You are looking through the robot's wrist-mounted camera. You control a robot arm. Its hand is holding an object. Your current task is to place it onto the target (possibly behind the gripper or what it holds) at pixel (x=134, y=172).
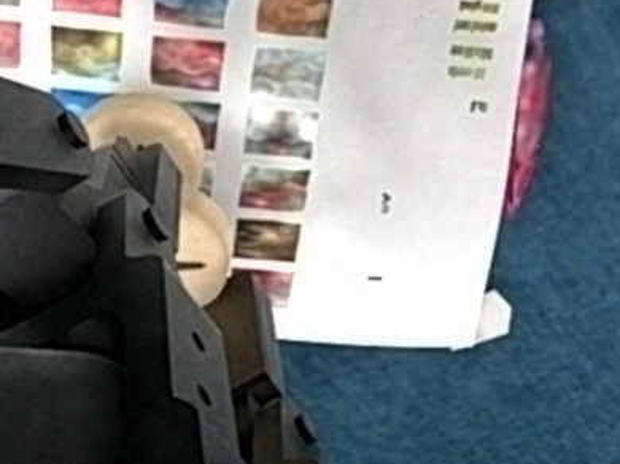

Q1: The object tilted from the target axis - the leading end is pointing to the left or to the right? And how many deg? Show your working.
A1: Leading end at (166, 237)
10 mm back along its center line: (155, 264)
If it were straight, that would be at (163, 270)
The difference has a component of 8.0 px to the left
At about 5.64 px/mm, that's 8.0 / 5.64 = 1.4 mm
Its rear end leans asin(1.4 / 10) = 8° that way, so its leading end points to the right
Answer: Right, 8°
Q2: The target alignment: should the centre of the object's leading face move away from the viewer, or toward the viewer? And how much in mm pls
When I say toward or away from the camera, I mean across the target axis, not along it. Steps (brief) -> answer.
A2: Leading end at (166, 237), target at (134, 172)
Gap along the axis ≈ 6.6 mm
Pushed straight on, it lands at (168, 216)
Its miss has a component of 39.8 px away from the viewer
Scale that way ≈ 4.3 px/mm
Offset = 39.8 / 4.3 = 9.3 mm
Answer: Toward, 9.3 mm
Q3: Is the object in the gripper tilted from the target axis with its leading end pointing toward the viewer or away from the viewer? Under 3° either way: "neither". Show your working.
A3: If it were straight, the object would be seen about 37° from end-on
It's seen about 31° from end-on
Its rear end leans 37 - 31 = 6° toward the viewer, so its leading end points away from the viewer
Answer: Away
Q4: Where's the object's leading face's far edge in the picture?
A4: (158, 292)
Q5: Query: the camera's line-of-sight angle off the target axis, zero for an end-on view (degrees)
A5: 34°
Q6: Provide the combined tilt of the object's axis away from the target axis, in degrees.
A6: 10°
